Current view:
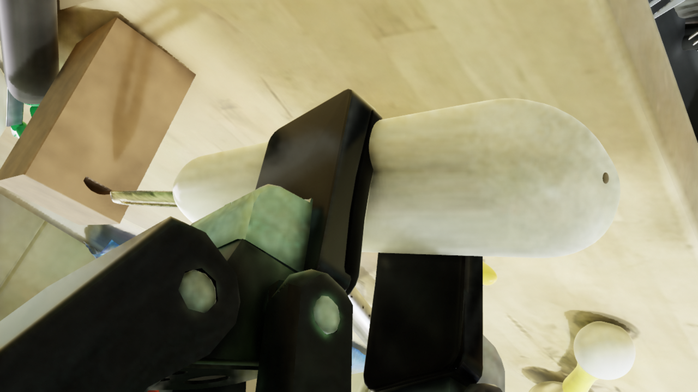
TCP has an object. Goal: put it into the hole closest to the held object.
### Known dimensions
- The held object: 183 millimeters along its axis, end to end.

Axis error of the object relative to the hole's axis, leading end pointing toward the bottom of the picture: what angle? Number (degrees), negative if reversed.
-0.7
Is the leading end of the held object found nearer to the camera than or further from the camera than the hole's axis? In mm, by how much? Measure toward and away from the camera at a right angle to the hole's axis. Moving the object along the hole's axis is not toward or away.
2 mm further
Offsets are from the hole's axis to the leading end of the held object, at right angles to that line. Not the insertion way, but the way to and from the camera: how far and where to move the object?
2 mm closer to the camera
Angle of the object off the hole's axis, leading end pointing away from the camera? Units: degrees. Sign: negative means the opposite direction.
0.4
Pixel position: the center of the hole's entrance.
(96,187)
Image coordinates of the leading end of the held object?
(114,201)
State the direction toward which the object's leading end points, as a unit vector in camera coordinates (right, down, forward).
[-0.66, 0.03, 0.75]
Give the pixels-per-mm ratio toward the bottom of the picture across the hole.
2.8
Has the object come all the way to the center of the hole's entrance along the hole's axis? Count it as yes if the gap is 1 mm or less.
no
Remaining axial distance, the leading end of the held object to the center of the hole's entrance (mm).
8 mm
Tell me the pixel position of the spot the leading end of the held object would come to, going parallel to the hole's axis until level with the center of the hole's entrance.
(105,202)
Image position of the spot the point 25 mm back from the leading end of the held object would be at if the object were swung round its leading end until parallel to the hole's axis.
(143,198)
